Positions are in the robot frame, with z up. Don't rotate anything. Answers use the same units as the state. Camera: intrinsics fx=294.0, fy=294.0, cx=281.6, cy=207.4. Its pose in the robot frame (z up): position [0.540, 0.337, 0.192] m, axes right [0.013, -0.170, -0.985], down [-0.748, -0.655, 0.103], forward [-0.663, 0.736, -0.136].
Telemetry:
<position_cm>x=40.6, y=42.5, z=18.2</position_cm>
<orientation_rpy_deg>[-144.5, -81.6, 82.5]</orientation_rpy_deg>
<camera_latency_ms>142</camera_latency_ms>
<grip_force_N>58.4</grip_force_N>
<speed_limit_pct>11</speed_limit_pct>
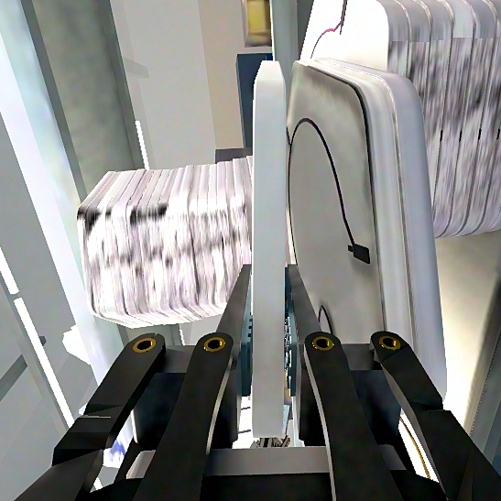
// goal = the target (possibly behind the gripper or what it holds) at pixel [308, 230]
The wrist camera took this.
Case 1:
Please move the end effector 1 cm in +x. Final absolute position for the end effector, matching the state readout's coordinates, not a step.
x=41.6, y=42.5, z=18.2
